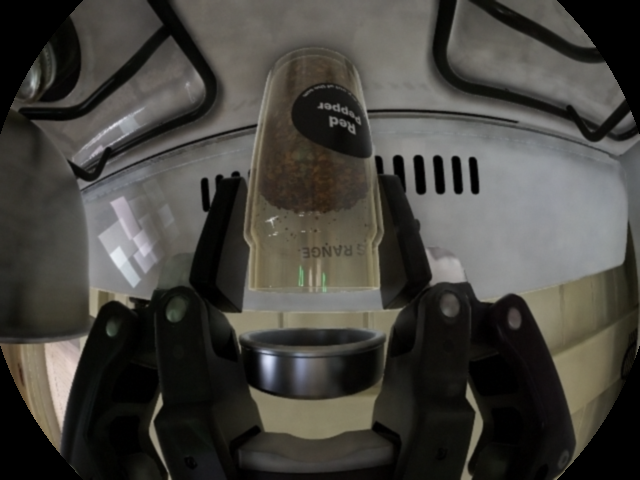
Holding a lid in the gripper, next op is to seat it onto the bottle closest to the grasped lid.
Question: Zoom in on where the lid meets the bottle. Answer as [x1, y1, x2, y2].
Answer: [180, 230, 430, 480]
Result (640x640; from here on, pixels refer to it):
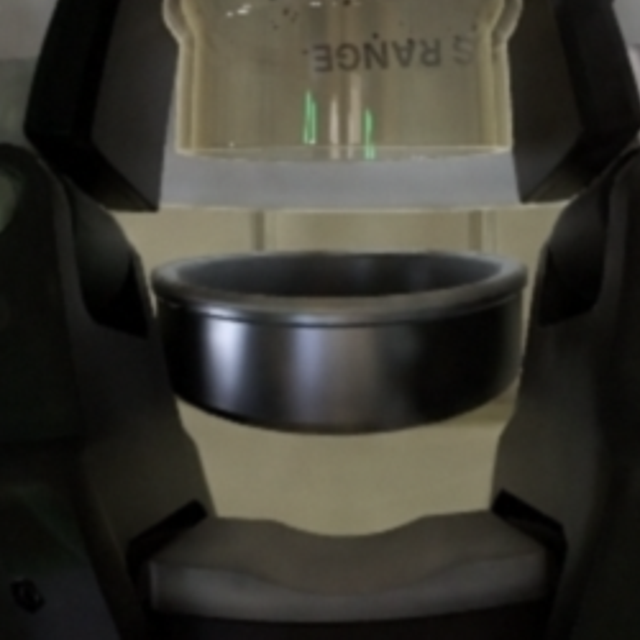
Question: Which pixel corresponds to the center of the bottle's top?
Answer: (344, 156)
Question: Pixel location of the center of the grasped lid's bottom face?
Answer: (338, 267)
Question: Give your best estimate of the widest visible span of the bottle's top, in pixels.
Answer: 336
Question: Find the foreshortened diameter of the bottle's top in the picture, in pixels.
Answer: 16
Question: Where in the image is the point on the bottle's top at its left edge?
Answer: (179, 155)
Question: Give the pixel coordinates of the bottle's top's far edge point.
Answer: (343, 162)
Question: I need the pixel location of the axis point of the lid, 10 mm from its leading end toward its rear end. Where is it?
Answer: (340, 343)
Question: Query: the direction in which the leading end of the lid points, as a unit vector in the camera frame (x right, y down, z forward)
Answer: [-0.02, -0.96, 0.27]
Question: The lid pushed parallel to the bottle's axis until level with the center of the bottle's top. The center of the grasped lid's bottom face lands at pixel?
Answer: (337, 158)
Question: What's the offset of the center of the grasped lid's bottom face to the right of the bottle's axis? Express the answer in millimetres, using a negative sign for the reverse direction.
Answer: -0.8
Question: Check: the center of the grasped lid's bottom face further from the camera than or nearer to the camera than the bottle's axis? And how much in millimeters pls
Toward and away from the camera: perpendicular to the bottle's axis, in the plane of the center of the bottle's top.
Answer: Hard to tell from this view: probably between 17.0 mm nearer and 12.0 mm further. I'd look again from closer, or from another side.
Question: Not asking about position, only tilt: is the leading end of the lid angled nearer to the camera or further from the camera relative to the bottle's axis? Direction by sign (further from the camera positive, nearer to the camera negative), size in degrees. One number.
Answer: 1
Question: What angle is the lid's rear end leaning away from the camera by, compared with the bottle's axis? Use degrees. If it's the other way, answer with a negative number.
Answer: -1
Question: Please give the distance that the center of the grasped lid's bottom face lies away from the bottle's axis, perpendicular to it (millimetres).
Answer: 4.9
